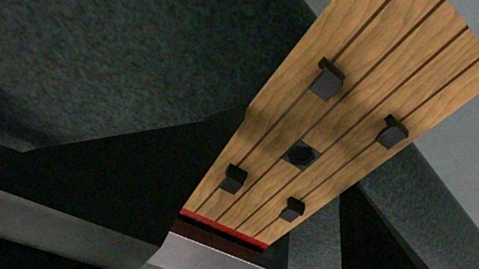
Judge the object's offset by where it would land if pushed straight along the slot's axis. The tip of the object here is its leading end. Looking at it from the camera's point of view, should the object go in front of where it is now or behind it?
front
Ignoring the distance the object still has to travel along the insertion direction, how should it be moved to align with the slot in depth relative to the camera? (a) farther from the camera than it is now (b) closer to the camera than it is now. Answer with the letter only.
b
